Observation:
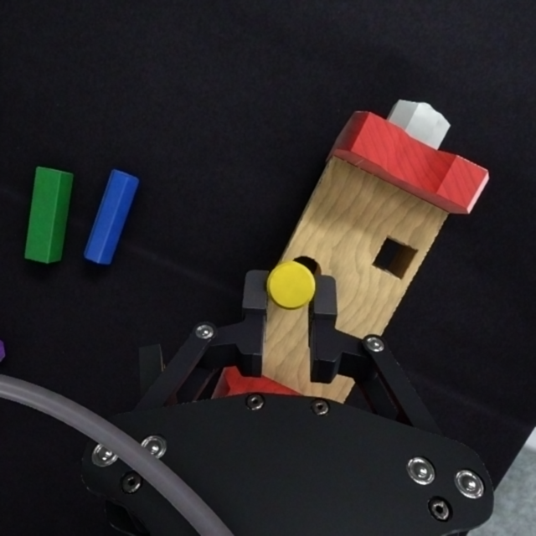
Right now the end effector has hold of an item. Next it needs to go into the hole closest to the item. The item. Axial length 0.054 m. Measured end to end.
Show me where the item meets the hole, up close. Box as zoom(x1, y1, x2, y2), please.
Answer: zoom(230, 210, 350, 330)
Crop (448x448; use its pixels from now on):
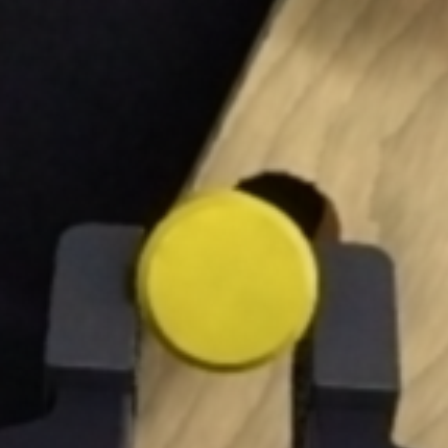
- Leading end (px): [218, 253]
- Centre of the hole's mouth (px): [274, 236]
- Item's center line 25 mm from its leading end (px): [221, 265]
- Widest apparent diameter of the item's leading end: 130 px
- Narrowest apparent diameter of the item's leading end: 128 px
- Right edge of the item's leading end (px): [283, 253]
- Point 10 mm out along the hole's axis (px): [276, 250]
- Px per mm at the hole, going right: 8.0
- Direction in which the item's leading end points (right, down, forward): [0.03, -0.03, 1.00]
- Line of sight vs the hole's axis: 9 degrees

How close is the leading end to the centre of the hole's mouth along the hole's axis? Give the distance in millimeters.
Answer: Hard to tell from nearly end-on: about 0 to 20 mm. A side view would settle it.
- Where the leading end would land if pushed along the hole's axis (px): [218, 242]
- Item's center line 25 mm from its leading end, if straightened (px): [216, 293]

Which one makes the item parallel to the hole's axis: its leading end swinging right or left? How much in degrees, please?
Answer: 1 degree right

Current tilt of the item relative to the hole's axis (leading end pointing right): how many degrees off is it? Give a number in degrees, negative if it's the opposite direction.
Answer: -1

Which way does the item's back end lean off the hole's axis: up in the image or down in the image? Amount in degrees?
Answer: 7 degrees up

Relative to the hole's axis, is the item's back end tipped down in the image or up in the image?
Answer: Up
